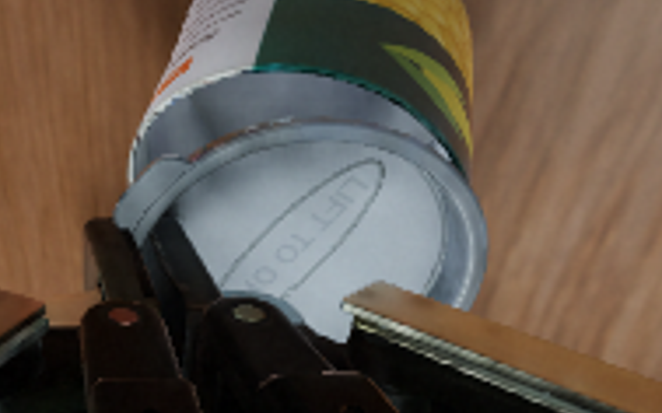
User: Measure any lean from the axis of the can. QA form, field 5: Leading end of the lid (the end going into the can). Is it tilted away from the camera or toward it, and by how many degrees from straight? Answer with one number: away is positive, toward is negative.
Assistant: 13°

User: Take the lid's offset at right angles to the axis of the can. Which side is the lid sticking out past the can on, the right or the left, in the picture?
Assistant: right

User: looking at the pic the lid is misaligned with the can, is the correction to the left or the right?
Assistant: to the left

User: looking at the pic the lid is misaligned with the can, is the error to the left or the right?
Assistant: to the right

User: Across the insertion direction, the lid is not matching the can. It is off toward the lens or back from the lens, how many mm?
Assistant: Back from the lens, 2.9 mm.

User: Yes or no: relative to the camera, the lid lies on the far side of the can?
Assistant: Yes

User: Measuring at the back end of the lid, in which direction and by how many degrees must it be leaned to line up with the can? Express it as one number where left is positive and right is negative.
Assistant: +19°

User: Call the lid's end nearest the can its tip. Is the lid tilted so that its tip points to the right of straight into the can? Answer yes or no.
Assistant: no
